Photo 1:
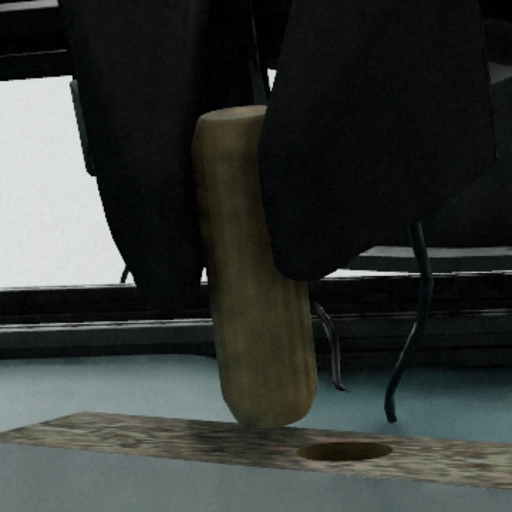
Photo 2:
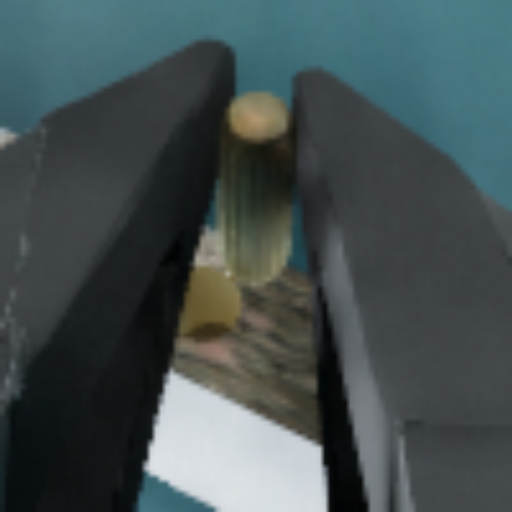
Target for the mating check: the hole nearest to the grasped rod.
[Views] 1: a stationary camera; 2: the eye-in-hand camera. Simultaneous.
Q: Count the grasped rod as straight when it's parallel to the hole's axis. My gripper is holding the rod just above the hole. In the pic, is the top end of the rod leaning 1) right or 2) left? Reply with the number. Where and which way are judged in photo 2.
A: 1
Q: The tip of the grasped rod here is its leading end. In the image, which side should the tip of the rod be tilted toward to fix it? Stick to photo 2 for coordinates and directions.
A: Right
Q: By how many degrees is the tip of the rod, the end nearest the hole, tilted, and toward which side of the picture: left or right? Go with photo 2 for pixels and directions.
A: 5° to the left
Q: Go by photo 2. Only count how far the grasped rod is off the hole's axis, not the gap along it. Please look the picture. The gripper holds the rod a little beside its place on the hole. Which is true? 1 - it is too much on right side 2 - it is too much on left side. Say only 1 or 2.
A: 1
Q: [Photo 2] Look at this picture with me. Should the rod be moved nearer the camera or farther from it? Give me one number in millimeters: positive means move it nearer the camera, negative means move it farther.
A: +2.5 mm
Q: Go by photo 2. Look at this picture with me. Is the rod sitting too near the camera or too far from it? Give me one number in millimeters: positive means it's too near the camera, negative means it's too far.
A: -2.5 mm
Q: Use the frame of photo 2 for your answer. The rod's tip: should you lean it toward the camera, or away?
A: away
